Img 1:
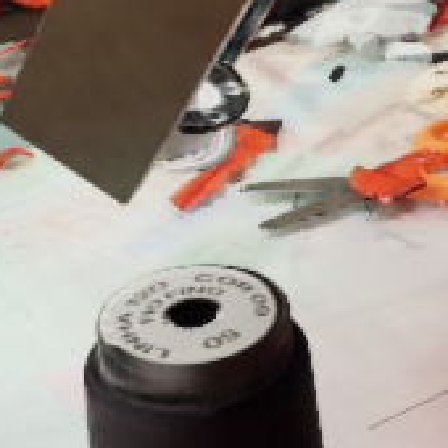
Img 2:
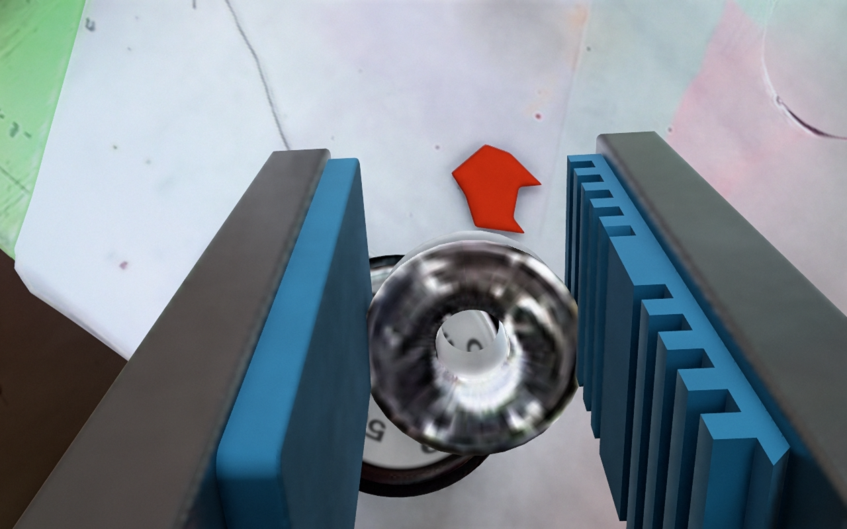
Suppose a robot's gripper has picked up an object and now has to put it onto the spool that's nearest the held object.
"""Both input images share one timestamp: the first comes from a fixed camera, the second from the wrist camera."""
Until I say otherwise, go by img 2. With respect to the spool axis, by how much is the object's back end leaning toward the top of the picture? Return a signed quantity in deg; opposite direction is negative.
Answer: -20
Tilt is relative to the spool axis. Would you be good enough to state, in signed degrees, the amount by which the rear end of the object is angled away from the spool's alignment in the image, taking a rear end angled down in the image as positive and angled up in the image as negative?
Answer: +20°
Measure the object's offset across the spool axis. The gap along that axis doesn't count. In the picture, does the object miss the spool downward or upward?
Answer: It misses upward in the picture.
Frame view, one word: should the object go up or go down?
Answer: down
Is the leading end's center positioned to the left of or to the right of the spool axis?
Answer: right
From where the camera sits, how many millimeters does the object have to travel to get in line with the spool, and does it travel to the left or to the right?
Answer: 6.3 mm, to the left
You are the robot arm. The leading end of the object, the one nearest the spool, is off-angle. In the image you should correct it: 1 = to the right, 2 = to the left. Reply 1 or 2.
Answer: 2
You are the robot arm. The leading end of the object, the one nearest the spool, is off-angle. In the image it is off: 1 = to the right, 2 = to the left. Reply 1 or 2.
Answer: 1
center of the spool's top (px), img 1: [193, 314]
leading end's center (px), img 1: [169, 130]
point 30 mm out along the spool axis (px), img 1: [178, 148]
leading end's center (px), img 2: [470, 324]
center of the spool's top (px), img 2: [401, 372]
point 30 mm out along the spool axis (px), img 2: [412, 368]
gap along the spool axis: 29.6 mm
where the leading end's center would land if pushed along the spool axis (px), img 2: [444, 338]
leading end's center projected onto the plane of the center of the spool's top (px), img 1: [184, 289]
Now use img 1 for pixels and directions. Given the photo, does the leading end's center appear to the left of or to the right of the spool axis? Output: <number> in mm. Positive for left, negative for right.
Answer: 1.1
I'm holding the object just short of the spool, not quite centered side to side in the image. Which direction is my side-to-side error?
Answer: Leftward.
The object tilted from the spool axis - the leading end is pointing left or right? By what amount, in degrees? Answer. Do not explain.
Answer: left, 15°
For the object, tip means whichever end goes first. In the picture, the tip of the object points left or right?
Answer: left
